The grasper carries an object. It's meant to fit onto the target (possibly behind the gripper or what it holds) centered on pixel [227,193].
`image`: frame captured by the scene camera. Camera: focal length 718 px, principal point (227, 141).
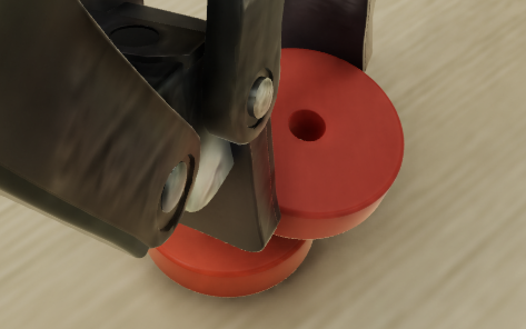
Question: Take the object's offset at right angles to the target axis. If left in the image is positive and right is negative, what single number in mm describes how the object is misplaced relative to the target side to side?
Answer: -12.8 mm

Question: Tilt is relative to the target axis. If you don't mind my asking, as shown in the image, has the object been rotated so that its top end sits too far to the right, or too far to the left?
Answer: Its top end sits 8° too far to the right.

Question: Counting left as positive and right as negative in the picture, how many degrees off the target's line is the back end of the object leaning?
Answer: -8°

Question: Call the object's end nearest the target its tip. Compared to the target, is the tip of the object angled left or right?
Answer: Left.

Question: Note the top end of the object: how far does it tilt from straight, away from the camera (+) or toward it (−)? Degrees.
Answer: -6°

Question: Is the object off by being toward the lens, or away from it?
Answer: Away from the lens, 3.0 mm.

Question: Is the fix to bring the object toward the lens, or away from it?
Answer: Toward the lens, 3.0 mm.
